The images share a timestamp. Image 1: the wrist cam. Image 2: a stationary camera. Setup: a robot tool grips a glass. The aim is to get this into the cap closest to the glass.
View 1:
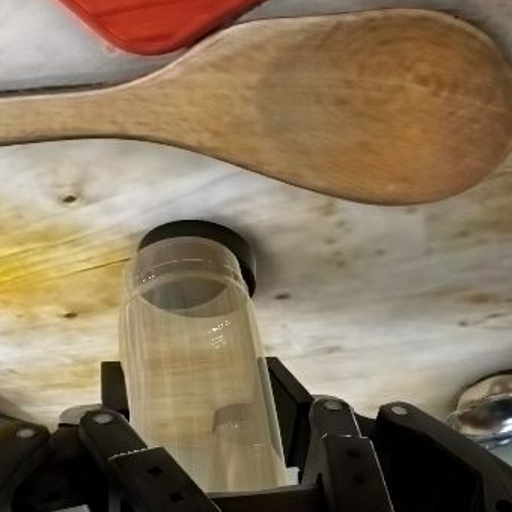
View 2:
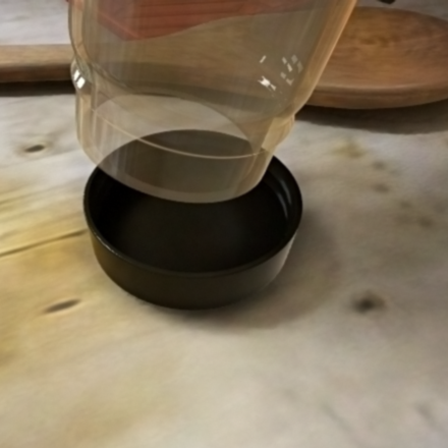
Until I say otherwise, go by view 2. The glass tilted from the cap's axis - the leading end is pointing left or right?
left
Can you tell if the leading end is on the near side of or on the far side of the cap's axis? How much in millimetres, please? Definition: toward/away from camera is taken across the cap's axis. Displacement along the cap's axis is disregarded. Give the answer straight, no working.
11.3 mm to the far side
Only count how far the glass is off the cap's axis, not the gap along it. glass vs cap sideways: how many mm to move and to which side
4.5 mm, right
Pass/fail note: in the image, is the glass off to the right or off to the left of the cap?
Off to the left
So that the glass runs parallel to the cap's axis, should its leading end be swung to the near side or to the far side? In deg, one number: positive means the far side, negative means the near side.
2.3
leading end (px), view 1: (180,278)
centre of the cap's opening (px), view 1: (193,284)
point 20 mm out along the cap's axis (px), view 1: (189,327)
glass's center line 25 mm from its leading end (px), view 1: (188,334)
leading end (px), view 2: (174,137)
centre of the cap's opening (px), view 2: (192,191)
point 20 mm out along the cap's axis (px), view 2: (196,107)
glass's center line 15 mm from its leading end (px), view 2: (190,71)
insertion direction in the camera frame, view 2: [0.01, 0.58, 0.81]
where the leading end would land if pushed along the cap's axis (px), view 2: (173,160)
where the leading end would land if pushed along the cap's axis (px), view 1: (181,265)
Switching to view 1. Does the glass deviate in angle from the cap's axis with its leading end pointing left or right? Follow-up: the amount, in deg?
11.7 degrees left
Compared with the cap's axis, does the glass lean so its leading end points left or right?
left
